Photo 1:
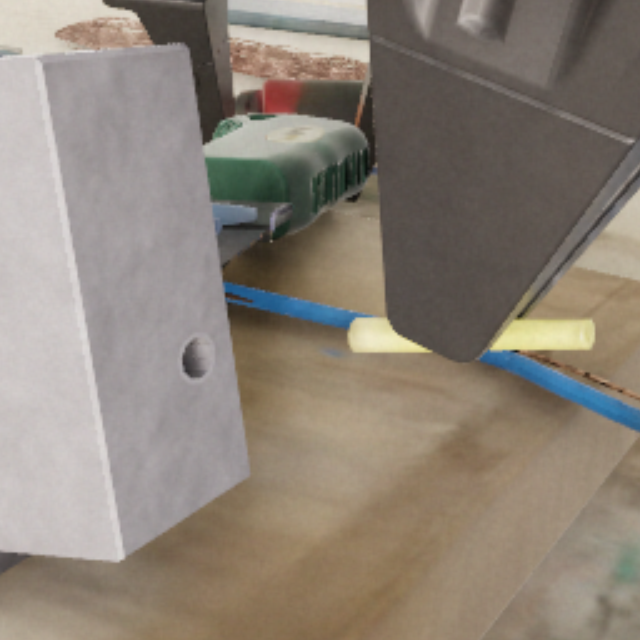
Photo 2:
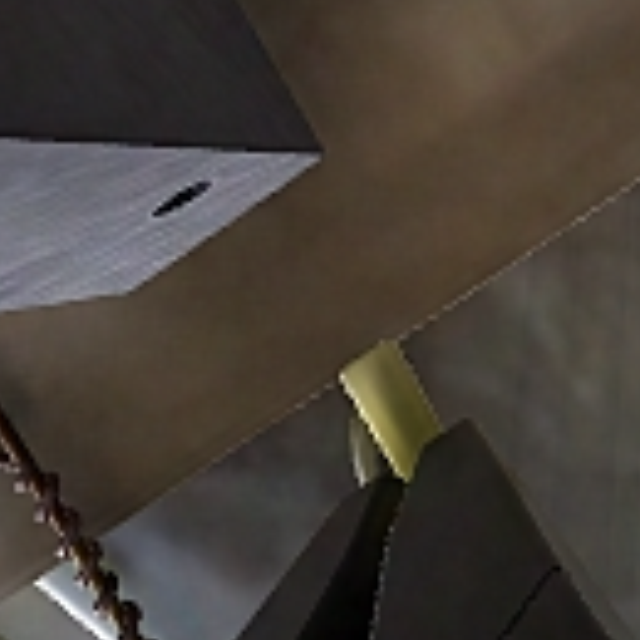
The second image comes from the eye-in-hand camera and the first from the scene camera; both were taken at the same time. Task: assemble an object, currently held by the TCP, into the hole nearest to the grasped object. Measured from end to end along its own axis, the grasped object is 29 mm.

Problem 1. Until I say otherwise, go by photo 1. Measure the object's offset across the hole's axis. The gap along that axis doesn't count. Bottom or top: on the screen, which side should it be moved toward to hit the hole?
bottom

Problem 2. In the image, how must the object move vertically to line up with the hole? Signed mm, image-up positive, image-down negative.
-3.1 mm

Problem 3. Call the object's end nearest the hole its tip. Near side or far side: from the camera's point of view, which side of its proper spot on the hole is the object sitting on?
Far side

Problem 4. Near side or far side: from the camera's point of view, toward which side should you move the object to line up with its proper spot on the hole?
Near side

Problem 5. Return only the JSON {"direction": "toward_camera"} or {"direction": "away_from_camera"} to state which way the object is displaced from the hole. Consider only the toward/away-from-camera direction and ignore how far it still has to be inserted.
{"direction": "away_from_camera"}
